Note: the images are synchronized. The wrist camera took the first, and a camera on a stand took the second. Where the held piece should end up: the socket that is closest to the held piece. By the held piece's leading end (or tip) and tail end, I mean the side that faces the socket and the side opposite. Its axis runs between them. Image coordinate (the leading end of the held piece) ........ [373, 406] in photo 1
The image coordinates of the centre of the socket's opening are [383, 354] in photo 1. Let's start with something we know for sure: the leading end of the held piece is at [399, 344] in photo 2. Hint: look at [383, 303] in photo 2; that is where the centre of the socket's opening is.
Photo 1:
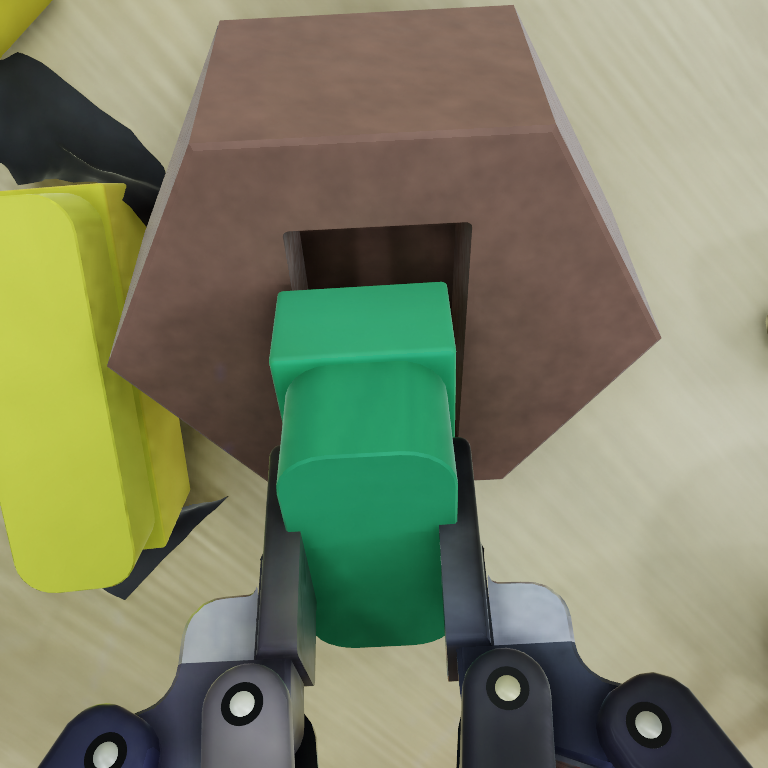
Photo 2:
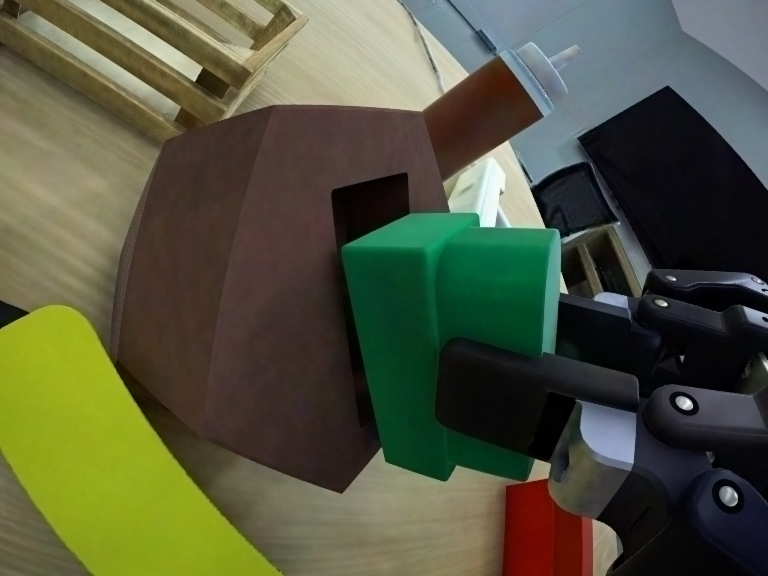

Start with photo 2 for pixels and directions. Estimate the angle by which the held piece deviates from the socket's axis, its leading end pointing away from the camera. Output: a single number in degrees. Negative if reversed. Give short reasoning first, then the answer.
Leading end at [399, 344]
10 mm back along its center line: [433, 350]
If it were straight, that would be at [433, 353]
The difference has a component of 0.8 px nearer to the camera
At about 1.37 px/mm, that's 0.8 / 1.37 = 0.6 mm
Its tail end leans asin(0.6 / 10) = 3° that way, so its leading end points further from the camera
Answer: +3

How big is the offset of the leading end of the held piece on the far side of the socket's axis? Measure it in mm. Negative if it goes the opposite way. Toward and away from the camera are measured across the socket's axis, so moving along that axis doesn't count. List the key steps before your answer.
Photo 2: leading end at [399, 344], socket at [383, 303]
Photo 1: leading end at [373, 406], socket at [383, 354]
Let g be the gap along the axis, d the offset away from photo 2's camera, and s the offset downward in photo 2
s ≈ 9.7 mm
In photo 2 it looks 6.2 mm out along the axis: 0.87 g + 0.49 d - 0.03 s = 6.2
In photo 1 it looks -2.8 mm across the axis (right is positive): 0.84 d - 0.54 s = -2.8
Solving: g = 5.8 mm, d = 2.9 mm
Answer: +2.9

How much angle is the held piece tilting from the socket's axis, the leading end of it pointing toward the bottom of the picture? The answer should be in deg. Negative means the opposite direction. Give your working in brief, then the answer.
Leading end at [399, 344]
10 mm back along its center line: [433, 350]
If it were straight, that would be at [433, 353]
The difference has a component of 2.7 px toward the top of the picture
At about 3.96 px/mm, that's 2.7 / 3.96 = 0.7 mm
Its tail end leans asin(0.7 / 10) = 4° that way, so its leading end points toward the bottom of the picture
Answer: +4

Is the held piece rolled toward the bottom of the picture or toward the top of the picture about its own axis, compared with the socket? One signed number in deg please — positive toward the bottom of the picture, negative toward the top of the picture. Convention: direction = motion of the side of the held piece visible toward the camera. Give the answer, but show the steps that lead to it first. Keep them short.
Across its leading end, its midline runs from [381, 227] to [412, 429]
Matched to the socket, that would run from [382, 226] to [411, 430]
So it's rolled about 1° toward the bottom of the picture
Answer: +1

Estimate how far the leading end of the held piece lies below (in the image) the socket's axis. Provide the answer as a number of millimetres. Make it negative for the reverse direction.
+9.7

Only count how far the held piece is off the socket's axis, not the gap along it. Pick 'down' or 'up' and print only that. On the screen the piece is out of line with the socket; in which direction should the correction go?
up
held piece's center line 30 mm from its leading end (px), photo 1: [375, 524]
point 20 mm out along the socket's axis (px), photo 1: [387, 431]
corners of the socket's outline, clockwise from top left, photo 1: [281, 231], [472, 221], [458, 443], [319, 450]
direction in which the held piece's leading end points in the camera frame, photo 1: [-0.02, -0.70, 0.72]
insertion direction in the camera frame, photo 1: [-0.04, -0.76, 0.65]
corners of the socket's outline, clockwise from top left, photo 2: [330, 190], [407, 171], [415, 368], [360, 430]
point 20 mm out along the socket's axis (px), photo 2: [454, 317]
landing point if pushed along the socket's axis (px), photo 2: [380, 339]
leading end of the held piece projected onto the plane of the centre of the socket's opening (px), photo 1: [372, 385]
